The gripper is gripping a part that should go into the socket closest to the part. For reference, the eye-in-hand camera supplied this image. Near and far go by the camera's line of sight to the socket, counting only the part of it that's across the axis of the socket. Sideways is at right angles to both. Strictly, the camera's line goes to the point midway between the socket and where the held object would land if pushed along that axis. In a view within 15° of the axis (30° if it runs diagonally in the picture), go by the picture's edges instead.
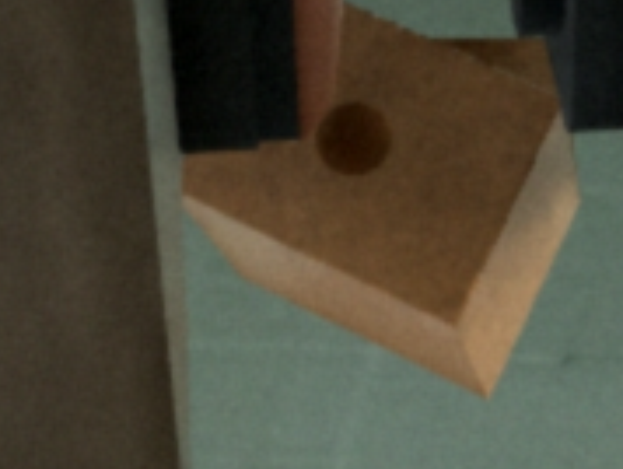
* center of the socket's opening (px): [353, 138]
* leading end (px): [298, 123]
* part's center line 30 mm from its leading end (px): [297, 34]
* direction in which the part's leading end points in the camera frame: [0.04, 0.39, 0.92]
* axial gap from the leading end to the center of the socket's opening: 16.3 mm
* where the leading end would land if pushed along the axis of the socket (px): [320, 164]
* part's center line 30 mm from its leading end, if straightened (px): [247, 31]
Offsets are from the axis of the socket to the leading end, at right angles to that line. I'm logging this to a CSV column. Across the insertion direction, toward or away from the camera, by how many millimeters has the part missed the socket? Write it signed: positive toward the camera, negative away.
0.8
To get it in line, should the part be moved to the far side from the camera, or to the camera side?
To the far side from the camera, 0.8 mm.
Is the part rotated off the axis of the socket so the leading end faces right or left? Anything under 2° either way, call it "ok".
left
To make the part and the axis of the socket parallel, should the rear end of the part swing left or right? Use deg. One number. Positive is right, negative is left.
-7
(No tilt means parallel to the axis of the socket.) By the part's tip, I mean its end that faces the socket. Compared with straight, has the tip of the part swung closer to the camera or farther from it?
farther
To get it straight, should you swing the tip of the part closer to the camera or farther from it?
closer
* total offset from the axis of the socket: 4.3 mm
